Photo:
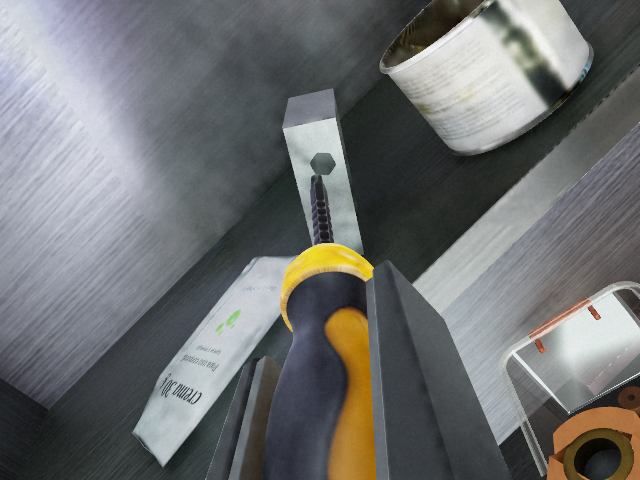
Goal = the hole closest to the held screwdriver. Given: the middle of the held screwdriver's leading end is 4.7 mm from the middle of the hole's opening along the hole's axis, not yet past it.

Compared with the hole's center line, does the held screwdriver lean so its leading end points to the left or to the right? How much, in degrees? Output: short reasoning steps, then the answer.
Leading end at (316, 175)
50 mm back along its center line: (324, 245)
If it were straight, that would be at (315, 235)
The difference has a component of 9.1 px to the right
At about 3.38 px/mm, that's 9.1 / 3.38 = 2.7 mm
Its rear end leans asin(2.7 / 50) = 3° that way, so its leading end points to the left
=> left, 3°
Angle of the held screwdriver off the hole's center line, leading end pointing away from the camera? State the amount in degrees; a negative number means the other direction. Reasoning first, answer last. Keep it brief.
If it were straight, the held screwdriver would be seen about 21° from end-on
It's seen about 25° from end-on
Its rear end leans 25 - 21 = 4° further from the camera, so its leading end points nearer to the camera
=> -4
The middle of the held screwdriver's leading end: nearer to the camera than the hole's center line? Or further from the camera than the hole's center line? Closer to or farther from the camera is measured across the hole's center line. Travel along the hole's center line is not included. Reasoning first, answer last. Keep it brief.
Leading end at (316, 175), hole at (322, 163)
Gap along the axis ≈ 4.7 mm
Pushed straight in, it lands at (316, 170)
Its miss has a component of 6.9 px further from the camera
Scale that way ≈ 2.49 px/mm
Offset = 6.9 / 2.49 = 2.8 mm
=> further
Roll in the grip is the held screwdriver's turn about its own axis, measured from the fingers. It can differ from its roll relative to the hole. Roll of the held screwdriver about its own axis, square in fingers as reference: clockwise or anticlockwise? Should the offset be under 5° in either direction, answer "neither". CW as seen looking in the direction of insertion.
clockwise
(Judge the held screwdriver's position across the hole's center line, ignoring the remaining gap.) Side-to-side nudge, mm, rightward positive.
2.4 mm
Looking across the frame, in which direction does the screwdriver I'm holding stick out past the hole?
To the left.
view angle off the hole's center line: 20°
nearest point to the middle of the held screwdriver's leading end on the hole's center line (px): (322, 168)
